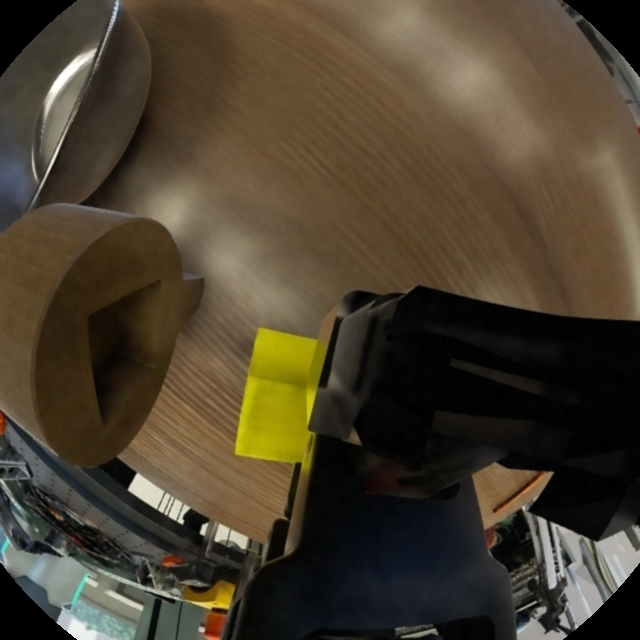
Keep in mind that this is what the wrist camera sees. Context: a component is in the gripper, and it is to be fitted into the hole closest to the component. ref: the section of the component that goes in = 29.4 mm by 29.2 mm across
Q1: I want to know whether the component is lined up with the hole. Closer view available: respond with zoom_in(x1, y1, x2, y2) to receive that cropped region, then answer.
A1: zoom_in(90, 190, 410, 510)
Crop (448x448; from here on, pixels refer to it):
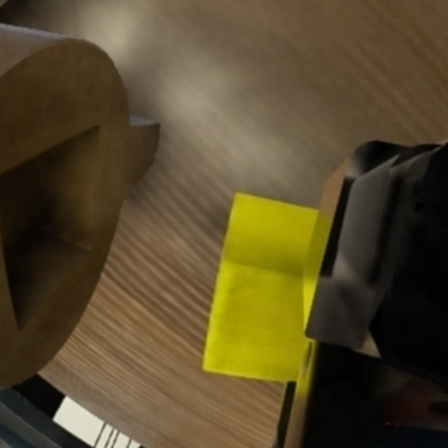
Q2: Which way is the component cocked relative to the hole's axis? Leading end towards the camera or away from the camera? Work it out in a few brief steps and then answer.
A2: If it were straight, the component would be seen about 85° from end-on
It's seen about 90° from end-on
Its tail end leans 90 - 85 = 5° away from the camera, so its leading end points towards the camera
Answer: towards
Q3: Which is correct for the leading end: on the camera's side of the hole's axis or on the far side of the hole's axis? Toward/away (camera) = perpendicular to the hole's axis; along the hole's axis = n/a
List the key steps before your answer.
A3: Leading end at [217, 278], hole at [55, 223]
Gap along the axis ≈ 30.8 mm
Pushed straight in, it lands at [91, 235]
Its miss has a component of 38.8 px away from the camera
Scale that way ≈ 2.11 px/mm
Offset = 38.8 / 2.11 = 18.4 mm
Answer: far side
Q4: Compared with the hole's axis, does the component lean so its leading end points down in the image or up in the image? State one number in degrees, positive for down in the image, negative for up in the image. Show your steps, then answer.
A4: Leading end at [217, 278]
10 mm back along its center line: [262, 287]
If it were straight, that would be at [261, 290]
The difference has a component of 3.6 px up in the image
At about 4.54 px/mm, that's 3.6 / 4.54 = 0.8 mm
Its tail end leans asin(0.8 / 10) = 5° that way, so its leading end points down in the image
Answer: +5
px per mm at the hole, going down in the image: 5.4
